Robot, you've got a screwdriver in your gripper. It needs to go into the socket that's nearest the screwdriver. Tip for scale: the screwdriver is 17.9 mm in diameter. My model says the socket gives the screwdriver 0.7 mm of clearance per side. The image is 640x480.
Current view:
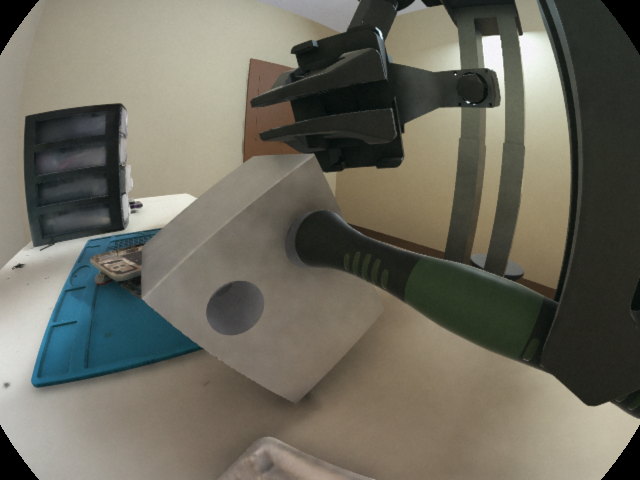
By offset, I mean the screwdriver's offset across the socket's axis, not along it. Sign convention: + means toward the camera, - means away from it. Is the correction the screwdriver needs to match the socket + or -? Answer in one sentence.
The correction is -.
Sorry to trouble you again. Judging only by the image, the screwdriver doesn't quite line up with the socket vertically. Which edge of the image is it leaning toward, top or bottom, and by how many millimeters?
Top, 1.8 mm
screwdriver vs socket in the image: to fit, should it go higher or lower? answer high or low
low
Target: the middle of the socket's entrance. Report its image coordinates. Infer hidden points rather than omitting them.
[310, 240]
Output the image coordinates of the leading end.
[315, 236]
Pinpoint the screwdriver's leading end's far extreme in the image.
[333, 245]
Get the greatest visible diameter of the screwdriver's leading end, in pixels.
55 px
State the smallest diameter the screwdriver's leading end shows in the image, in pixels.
42 px
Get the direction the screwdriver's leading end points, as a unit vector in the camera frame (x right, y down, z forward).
[-0.61, -0.26, 0.75]
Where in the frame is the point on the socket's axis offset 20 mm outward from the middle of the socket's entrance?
[352, 259]
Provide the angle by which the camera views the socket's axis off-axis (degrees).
39°
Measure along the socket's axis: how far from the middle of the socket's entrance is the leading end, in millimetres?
4.4 mm
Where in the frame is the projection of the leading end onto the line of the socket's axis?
[318, 244]
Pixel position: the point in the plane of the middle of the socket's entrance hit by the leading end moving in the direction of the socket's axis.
[307, 233]
